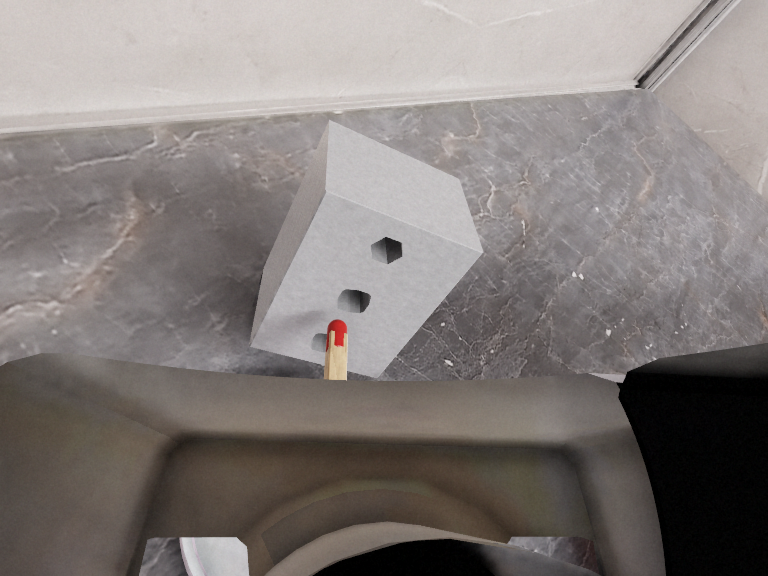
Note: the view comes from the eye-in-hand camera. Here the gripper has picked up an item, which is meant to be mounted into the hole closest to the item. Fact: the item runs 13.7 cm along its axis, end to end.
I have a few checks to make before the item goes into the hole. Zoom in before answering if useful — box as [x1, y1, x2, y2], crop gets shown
[270, 270, 430, 430]
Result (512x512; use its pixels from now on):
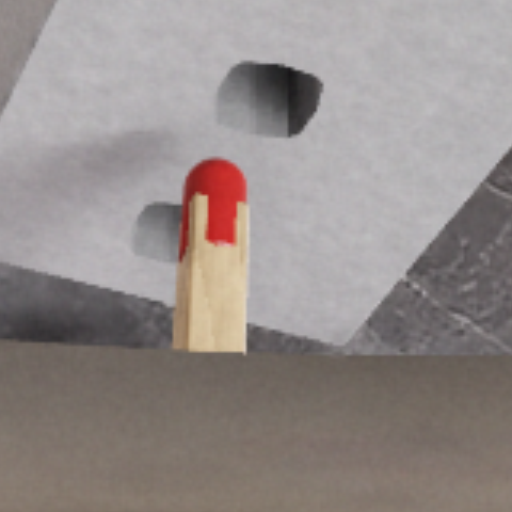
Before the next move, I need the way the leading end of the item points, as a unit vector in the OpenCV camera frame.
[-0.04, -0.71, 0.71]
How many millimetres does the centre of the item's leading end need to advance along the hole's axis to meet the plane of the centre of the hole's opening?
10.6 mm
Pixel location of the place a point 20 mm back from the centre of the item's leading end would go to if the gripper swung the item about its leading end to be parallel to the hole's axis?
(214, 309)
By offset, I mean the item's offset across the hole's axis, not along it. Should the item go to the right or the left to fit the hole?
It should go to the right.
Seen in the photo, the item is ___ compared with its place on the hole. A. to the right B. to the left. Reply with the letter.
B
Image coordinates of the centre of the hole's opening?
(267, 100)
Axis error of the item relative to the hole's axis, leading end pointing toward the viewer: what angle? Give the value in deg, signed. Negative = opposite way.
1
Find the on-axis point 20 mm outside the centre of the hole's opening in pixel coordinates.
(269, 231)
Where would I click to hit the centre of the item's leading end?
(216, 165)
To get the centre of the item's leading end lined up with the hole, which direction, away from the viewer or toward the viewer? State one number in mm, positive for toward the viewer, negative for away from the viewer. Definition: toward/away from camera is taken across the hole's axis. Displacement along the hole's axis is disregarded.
-0.4
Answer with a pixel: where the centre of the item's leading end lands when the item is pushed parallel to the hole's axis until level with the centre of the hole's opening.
(217, 98)
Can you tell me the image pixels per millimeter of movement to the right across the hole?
8.4
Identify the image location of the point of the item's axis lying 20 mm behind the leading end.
(210, 310)
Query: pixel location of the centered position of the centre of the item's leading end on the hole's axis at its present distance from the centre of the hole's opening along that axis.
(268, 167)
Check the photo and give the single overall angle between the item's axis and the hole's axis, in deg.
1°
